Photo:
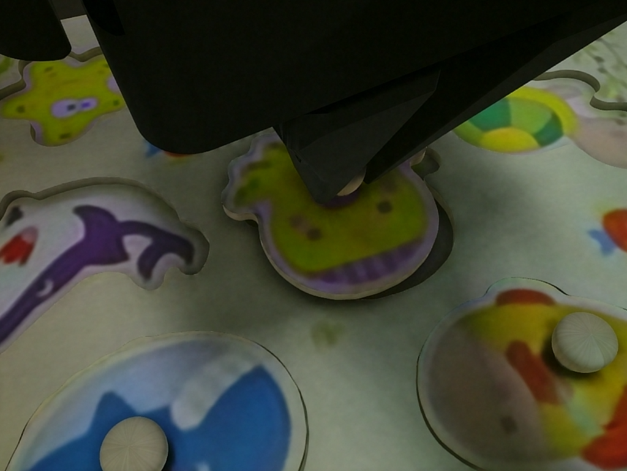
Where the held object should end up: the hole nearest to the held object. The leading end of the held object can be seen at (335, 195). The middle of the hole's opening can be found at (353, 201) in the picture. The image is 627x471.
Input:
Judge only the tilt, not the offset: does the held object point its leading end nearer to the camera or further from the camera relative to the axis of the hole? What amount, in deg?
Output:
5° further

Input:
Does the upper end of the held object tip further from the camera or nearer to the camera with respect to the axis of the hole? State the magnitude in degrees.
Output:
5° nearer

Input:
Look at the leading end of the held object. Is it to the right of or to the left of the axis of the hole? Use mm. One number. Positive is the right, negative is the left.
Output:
-5

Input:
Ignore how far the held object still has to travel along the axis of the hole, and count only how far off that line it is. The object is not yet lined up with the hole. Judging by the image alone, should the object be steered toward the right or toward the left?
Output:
Toward the right

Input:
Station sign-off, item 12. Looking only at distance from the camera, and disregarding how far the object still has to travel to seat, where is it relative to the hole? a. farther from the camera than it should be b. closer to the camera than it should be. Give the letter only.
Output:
b

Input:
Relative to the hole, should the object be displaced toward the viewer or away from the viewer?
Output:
Away from the viewer

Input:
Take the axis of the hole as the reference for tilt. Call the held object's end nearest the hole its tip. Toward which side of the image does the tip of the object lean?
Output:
Left

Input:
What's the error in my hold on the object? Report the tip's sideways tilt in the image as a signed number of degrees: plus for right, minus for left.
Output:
-3°

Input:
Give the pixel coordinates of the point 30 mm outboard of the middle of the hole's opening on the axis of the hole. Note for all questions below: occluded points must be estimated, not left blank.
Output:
(355, 124)

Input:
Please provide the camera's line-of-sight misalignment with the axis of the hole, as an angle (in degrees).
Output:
38

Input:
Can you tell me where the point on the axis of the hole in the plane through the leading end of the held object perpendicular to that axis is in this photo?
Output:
(353, 188)

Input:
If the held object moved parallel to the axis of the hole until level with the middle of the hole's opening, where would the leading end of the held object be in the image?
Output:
(335, 208)

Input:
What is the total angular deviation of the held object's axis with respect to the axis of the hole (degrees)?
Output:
6
